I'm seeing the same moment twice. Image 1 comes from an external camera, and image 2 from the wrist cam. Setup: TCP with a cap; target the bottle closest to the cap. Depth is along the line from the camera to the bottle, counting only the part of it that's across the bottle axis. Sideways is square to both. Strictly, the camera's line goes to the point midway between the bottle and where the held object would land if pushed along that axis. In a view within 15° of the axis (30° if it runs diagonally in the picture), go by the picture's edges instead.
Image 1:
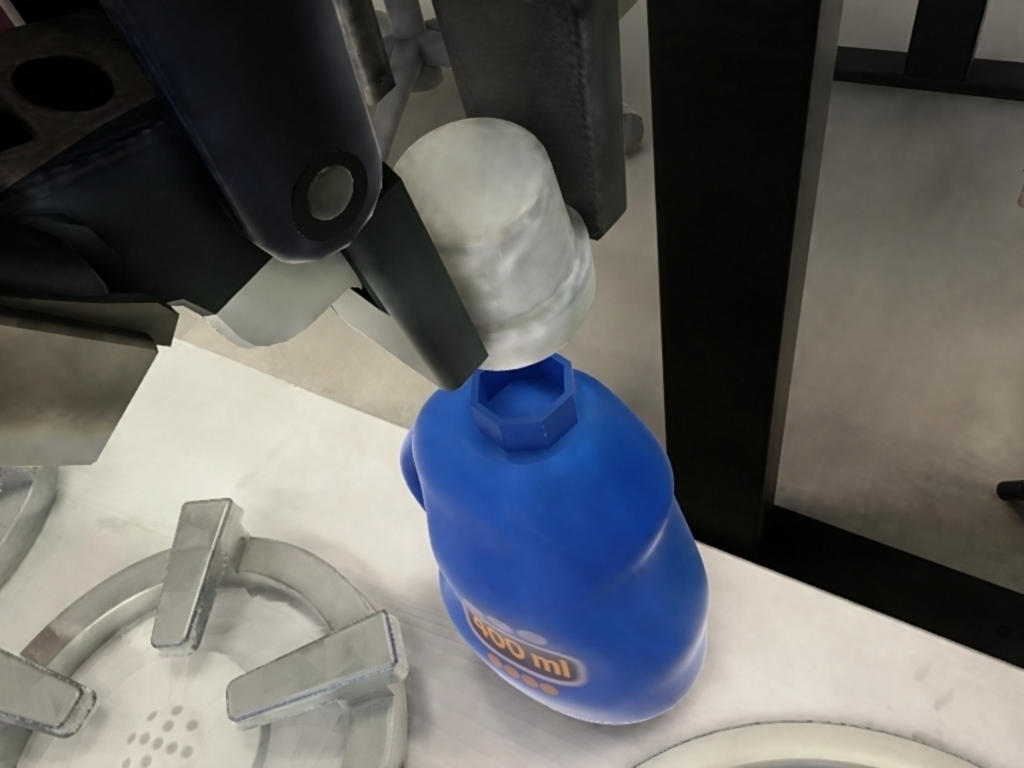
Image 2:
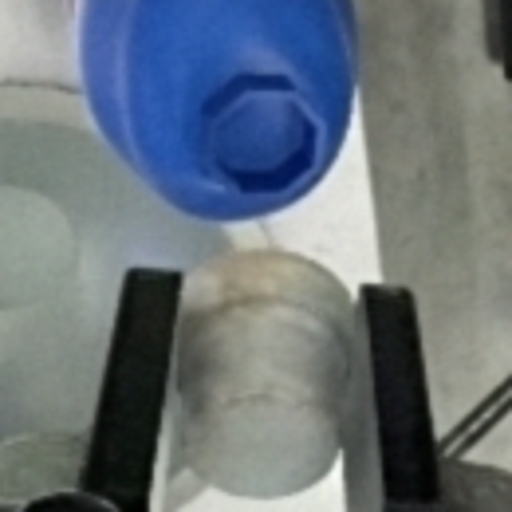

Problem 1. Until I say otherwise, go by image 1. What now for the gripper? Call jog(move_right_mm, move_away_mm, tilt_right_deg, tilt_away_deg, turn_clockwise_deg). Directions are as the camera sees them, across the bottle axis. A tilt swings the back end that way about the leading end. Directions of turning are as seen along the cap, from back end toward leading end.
jog(-1.2, 12.3, 4, 14, 0)

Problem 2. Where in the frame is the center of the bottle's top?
(521, 382)

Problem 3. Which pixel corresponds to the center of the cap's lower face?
(506, 291)

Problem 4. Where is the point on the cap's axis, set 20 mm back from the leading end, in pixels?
(471, 199)

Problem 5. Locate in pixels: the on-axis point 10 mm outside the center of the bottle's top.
(511, 345)

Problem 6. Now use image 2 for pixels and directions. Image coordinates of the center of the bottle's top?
(266, 147)

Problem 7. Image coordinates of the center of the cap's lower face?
(263, 319)

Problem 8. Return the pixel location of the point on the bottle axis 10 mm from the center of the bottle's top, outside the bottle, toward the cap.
(280, 173)

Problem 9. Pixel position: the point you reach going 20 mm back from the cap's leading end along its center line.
(260, 428)

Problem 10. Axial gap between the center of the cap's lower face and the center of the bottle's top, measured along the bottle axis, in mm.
32.9 mm

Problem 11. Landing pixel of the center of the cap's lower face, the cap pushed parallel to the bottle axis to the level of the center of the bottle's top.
(222, 209)

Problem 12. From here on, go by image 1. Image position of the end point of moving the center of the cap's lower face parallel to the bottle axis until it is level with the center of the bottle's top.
(540, 433)

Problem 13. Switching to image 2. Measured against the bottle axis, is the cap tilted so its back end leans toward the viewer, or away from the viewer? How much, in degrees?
Away, 3°

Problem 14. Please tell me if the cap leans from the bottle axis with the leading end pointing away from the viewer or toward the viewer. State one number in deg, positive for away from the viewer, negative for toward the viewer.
-3

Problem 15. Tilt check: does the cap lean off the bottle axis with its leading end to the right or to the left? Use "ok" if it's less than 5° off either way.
Right
